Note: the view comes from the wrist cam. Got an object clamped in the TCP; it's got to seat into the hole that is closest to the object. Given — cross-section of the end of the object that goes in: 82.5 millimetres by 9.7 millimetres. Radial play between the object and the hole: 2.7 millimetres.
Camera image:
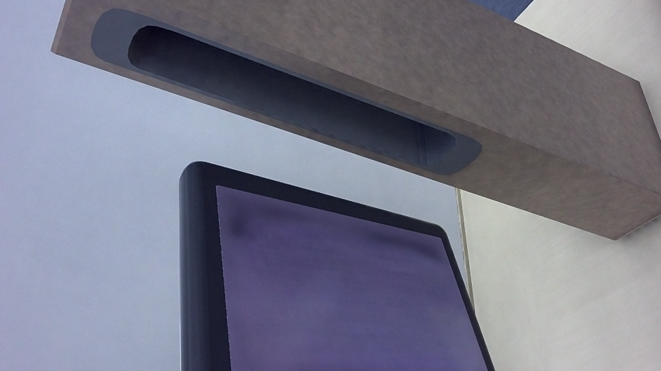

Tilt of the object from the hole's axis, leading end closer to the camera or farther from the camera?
farther
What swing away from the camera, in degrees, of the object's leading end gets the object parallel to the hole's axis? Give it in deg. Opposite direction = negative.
-8
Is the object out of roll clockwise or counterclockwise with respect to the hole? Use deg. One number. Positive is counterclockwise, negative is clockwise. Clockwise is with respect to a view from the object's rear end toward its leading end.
-2
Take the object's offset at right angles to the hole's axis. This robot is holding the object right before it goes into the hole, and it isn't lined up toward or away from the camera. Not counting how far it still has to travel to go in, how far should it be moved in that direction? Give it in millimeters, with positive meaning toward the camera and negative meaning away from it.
+29 mm
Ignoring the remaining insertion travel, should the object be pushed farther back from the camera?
No.
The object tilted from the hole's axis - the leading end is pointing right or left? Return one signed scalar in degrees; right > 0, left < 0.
-9
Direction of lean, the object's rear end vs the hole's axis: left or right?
right
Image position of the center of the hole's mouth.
[305, 103]
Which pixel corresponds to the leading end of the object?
[322, 200]
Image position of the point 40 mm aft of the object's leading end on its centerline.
[348, 324]
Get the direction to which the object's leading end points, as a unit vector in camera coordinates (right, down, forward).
[-0.17, -0.72, 0.68]
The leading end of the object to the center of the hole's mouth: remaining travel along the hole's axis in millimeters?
10 mm
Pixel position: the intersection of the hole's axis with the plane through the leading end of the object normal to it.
[305, 133]
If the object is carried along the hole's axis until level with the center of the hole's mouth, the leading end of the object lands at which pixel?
[322, 172]
